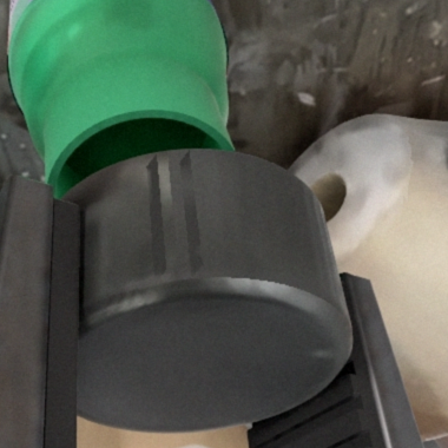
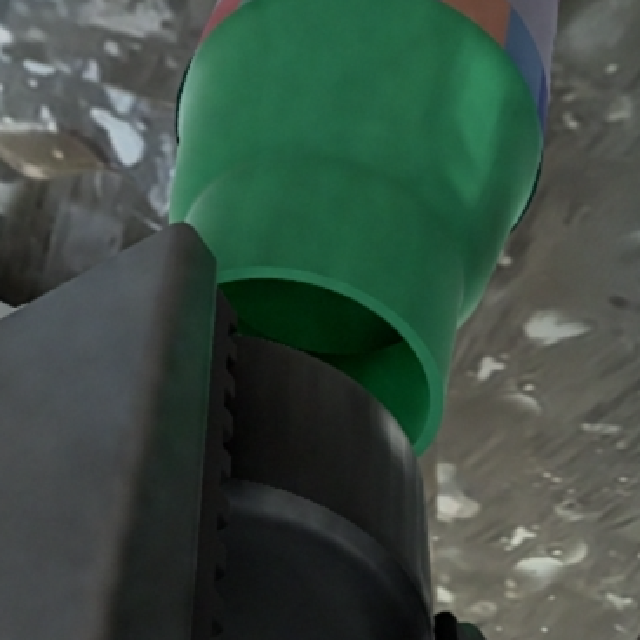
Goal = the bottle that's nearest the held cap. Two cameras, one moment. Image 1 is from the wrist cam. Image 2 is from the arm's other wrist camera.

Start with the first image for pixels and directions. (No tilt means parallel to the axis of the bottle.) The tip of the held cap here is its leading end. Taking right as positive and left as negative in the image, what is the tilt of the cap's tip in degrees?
6°
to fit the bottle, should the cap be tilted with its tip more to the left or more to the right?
left
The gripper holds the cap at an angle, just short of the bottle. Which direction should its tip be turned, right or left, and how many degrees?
Left, 6 degrees
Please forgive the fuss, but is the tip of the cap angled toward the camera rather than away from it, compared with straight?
Yes
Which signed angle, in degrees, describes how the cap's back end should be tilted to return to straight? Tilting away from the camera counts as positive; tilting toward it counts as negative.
-11°
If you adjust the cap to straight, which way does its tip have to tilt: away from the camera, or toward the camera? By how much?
Away from the camera, 11 degrees
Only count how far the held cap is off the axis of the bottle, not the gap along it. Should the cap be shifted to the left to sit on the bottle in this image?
Yes
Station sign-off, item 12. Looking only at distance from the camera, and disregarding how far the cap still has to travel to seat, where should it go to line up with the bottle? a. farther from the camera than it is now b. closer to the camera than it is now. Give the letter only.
a
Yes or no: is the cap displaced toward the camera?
Yes
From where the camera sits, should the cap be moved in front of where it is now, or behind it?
behind
